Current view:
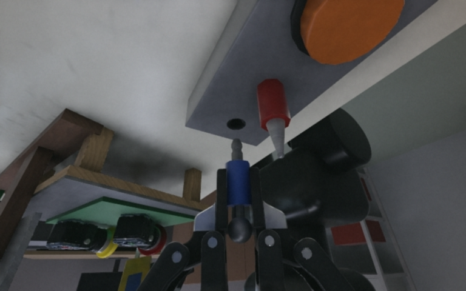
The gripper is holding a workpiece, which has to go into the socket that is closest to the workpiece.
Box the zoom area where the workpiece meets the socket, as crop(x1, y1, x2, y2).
crop(180, 80, 290, 190)
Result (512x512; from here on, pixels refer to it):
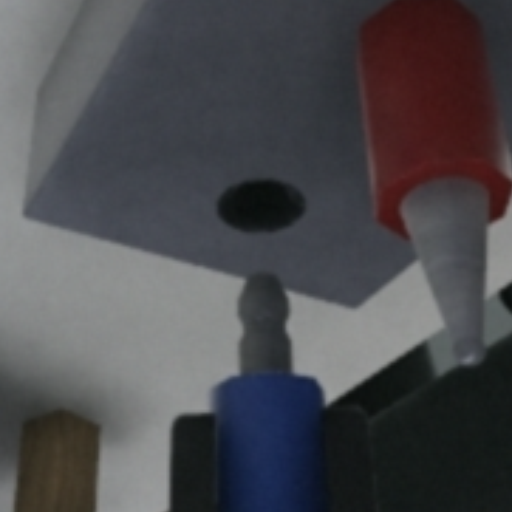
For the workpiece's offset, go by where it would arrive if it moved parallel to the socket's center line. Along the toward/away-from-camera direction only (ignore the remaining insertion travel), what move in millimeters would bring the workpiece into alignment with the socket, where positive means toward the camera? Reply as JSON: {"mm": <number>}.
{"mm": -5.9}
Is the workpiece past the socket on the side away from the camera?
No
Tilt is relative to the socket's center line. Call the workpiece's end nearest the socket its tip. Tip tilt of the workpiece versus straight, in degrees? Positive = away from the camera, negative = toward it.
-8°
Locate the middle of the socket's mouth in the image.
(261, 207)
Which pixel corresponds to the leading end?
(262, 277)
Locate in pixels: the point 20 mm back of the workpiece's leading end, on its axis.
(267, 402)
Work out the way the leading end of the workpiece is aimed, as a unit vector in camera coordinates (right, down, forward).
[-0.03, -0.92, 0.39]
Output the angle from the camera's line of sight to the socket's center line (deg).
53
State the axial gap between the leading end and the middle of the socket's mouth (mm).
18.0
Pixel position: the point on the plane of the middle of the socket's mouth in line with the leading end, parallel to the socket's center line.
(258, 185)
